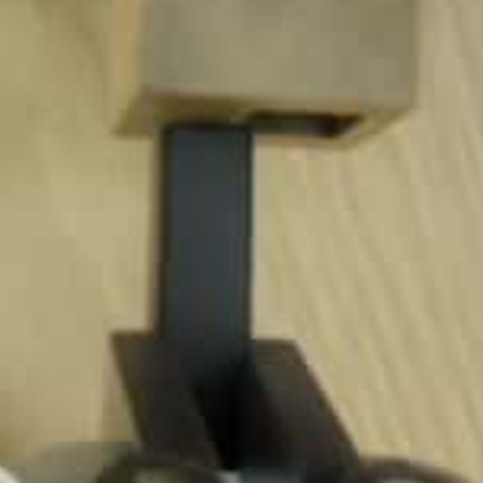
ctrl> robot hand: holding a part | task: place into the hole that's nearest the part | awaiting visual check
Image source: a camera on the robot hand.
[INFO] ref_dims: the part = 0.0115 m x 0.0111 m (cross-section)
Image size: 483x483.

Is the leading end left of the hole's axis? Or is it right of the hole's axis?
Left
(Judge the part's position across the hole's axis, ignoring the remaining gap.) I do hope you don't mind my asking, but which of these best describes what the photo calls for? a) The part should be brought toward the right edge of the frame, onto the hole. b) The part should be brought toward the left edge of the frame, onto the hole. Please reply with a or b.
a
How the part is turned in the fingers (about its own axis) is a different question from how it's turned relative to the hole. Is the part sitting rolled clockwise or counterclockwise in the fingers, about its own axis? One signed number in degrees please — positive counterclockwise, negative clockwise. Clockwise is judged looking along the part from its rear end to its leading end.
1
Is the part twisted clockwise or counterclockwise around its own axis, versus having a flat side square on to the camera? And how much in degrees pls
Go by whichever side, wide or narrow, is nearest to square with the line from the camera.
Clockwise, 10°
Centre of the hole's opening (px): (297, 124)
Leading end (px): (201, 131)
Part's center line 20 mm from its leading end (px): (198, 290)
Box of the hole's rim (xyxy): [231, 109, 368, 138]
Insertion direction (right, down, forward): [0.06, -0.98, 0.18]
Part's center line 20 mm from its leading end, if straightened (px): (197, 290)
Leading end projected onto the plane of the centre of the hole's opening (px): (201, 123)
